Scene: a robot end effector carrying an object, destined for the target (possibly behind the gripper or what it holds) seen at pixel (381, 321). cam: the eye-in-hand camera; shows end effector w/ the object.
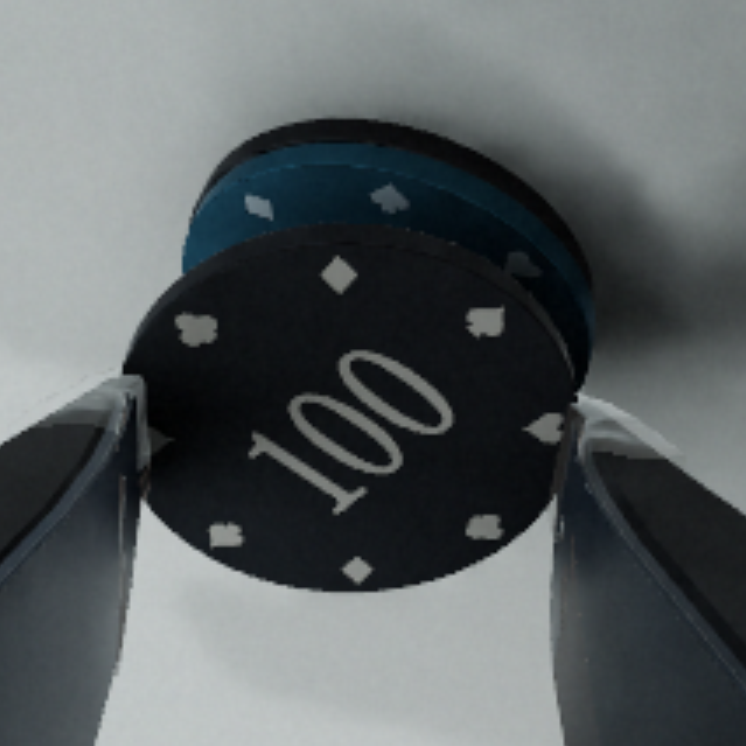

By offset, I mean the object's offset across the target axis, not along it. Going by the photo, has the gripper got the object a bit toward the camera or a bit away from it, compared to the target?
A bit toward the camera, 2 mm.
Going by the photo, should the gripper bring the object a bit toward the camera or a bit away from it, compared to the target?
A bit away from the camera, 2 mm.
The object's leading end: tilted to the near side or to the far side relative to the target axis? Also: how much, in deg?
17° to the far side
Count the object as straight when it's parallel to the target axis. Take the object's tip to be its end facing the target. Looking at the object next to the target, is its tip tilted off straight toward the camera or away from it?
Its tip is tilted off away from the camera.
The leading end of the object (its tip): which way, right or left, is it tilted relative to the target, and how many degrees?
Left, 11°
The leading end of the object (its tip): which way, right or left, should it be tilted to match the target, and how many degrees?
Right, 11°
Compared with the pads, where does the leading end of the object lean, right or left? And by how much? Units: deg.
0°
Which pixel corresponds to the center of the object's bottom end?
[349, 411]
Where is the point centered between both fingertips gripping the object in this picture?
[348, 427]
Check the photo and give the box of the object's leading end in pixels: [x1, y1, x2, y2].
[121, 221, 575, 569]
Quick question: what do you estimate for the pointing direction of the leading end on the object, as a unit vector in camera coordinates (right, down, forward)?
[-0.04, -0.56, 0.83]
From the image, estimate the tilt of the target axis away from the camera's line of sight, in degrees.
52
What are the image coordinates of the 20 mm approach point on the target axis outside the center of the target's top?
[316, 504]
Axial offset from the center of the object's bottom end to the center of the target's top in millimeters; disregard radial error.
11 mm
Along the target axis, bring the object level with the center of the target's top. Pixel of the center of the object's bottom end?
[385, 311]
